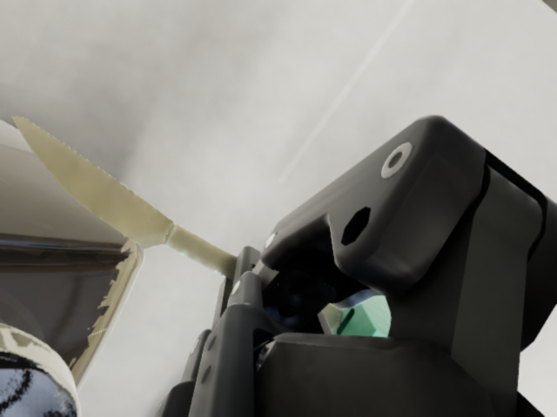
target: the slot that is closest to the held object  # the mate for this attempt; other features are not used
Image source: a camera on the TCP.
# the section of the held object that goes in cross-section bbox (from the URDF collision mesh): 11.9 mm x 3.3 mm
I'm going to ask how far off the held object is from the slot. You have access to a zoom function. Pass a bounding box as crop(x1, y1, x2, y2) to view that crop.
crop(290, 280, 390, 380)
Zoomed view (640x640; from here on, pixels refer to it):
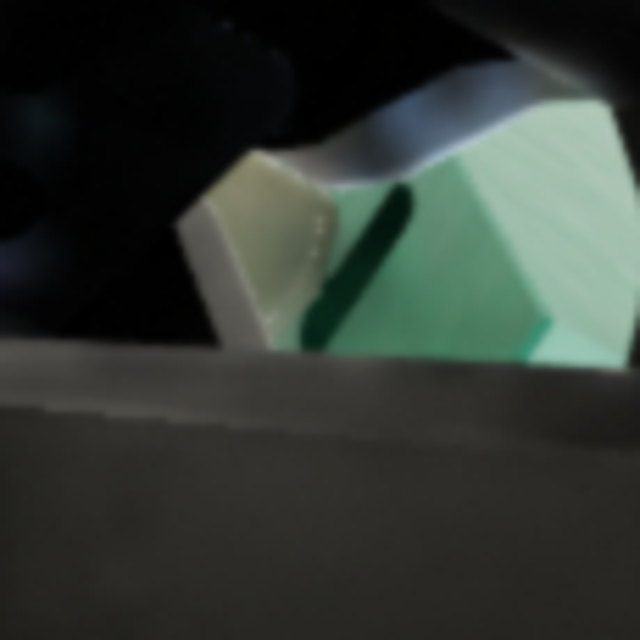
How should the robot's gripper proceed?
Swing the held object's tail end 7 degrees farther from the camera, pivoting on its leading end. Roll it 12 degrees clockwise, as seen from its tail end. Shift the held object 2.0 mm up in the image and 1.9 mm closer to the camera. Then slide it straight in.
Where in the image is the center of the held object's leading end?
(317, 282)
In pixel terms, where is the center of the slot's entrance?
(356, 271)
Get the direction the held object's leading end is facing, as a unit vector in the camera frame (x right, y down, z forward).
[0.83, 0.52, 0.20]
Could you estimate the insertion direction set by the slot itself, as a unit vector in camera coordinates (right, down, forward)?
[0.86, 0.51, 0.09]
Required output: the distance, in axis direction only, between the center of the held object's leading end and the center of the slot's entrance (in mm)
1.3 mm
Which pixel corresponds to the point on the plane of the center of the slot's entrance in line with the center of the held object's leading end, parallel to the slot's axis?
(333, 292)
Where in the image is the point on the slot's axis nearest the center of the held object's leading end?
(339, 262)
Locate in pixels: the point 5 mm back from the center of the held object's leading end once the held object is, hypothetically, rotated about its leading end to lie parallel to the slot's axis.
(255, 248)
